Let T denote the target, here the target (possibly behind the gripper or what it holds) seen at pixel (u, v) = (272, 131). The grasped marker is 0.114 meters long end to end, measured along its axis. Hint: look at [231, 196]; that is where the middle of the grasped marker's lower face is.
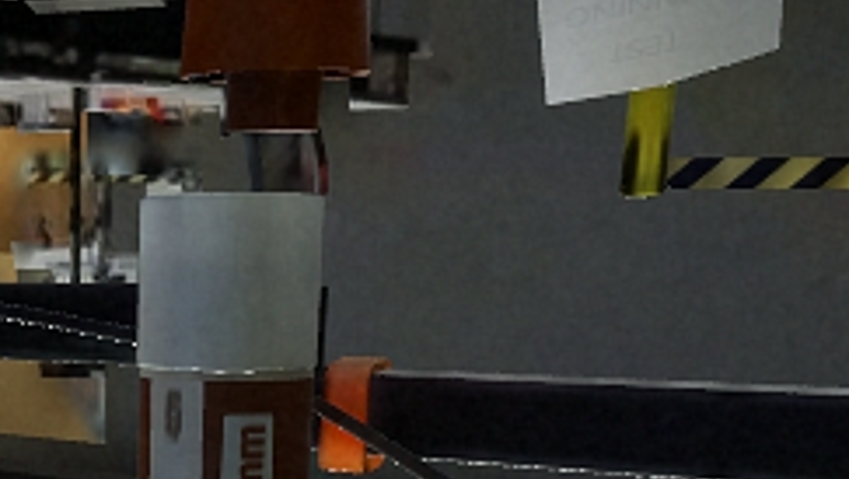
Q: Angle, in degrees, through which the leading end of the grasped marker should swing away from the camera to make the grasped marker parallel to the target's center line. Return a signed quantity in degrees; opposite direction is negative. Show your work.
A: If it were straight, the grasped marker would be seen about 90° from end-on
It's seen about 88° from end-on
Its rear end leans 90 - 88 = 2° nearer to the camera, so its leading end points further from the camera
=> -2

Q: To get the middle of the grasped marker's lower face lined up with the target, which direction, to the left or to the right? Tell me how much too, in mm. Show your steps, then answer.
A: Leading end at [231, 196], target at [272, 131]
Gap along the axis ≈ 6.2 mm
Pushed straight on, it lands at [233, 130]
Its miss has a component of 38.8 px to the left
Scale that way ≈ 10.3 px/mm
Offset = 38.8 / 10.3 = 3.8 mm
=> 3.8 mm right
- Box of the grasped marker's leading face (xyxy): [140, 191, 323, 200]
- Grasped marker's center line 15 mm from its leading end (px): [226, 350]
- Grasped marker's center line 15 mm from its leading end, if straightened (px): [226, 350]
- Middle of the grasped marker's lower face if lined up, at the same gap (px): [269, 195]
